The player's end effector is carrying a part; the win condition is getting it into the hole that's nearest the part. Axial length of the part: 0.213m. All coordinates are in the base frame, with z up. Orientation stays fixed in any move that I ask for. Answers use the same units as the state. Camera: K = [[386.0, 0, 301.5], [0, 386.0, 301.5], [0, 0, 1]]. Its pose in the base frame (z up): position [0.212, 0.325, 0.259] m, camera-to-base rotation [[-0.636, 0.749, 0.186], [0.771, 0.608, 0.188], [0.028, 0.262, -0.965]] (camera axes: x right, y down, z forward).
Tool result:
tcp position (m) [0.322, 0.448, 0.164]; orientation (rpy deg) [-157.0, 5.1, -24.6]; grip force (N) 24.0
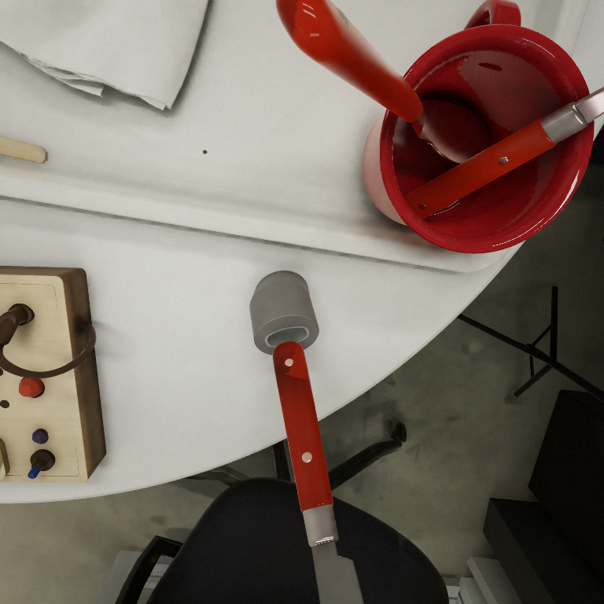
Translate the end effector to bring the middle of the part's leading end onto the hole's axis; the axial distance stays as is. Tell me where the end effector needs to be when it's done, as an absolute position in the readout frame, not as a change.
[0.321, 0.449, 0.164]
